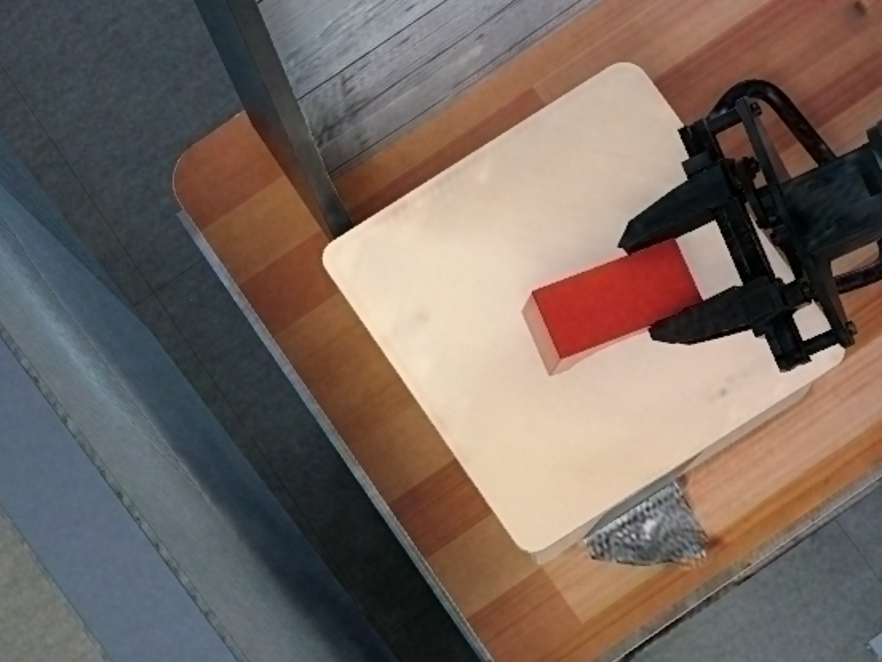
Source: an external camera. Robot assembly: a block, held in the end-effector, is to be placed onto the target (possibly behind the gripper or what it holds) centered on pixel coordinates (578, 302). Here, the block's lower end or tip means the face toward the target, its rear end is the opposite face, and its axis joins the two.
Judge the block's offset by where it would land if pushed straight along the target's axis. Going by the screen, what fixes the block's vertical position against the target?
Bring it higher
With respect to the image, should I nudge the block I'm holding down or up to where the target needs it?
up
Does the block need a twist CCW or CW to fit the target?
It needs a 9.9° twist CCW.
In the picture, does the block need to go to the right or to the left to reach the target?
It needs to go to the left.
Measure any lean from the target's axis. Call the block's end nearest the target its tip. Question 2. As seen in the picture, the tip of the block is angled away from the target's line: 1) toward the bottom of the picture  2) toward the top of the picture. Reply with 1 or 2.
1
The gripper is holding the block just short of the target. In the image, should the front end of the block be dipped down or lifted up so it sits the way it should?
up
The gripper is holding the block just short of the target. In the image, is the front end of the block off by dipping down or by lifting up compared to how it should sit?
down
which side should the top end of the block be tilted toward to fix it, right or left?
left
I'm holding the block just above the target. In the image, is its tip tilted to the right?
No
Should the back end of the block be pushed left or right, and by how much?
Left, 10.4°
